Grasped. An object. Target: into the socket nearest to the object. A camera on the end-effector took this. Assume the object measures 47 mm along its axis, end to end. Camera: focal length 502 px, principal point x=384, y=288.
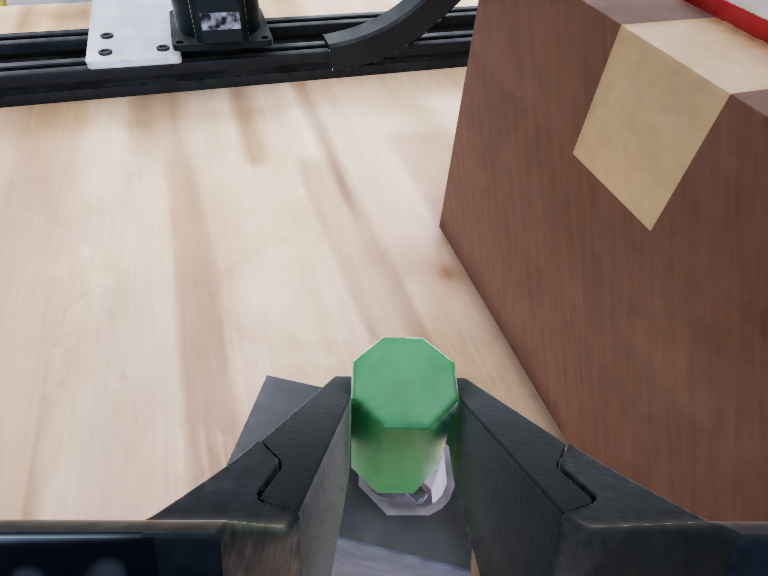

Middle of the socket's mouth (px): x=405, y=466
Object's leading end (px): x=390, y=473
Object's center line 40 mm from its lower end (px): x=402, y=396
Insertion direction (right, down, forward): [-0.05, 0.67, 0.74]
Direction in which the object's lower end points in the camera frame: [-0.05, 0.66, 0.75]

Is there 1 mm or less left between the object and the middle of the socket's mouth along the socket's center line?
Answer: Yes
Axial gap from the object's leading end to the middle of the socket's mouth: 0.6 mm
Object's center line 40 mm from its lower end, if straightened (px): x=402, y=393
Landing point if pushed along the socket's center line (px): x=390, y=474
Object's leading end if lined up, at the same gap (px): x=406, y=465

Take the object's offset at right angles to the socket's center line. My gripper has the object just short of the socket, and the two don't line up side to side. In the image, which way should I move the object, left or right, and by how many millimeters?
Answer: Right, 3.6 mm

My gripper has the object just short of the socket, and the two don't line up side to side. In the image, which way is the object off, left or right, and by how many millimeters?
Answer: Left, 3.6 mm

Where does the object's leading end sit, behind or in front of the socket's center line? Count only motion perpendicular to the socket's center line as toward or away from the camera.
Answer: In front

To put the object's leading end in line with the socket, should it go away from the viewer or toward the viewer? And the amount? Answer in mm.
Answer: Away, 3.1 mm

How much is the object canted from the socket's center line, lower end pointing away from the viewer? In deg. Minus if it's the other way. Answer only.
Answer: 1
